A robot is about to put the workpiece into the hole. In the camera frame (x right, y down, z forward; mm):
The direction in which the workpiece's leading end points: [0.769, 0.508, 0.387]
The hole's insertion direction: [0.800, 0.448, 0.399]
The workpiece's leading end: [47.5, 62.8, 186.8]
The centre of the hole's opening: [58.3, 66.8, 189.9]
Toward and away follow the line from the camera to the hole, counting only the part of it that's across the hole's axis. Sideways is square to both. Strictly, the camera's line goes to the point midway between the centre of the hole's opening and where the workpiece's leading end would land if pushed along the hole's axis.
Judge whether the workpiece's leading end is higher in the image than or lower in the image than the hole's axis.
lower
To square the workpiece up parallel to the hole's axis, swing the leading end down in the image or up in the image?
up
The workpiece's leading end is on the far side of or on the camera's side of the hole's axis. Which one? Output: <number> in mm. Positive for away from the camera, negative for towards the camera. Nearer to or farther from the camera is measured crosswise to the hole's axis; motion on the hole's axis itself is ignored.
2.1
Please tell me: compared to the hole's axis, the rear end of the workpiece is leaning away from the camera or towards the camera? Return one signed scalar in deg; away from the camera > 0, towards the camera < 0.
-0.1
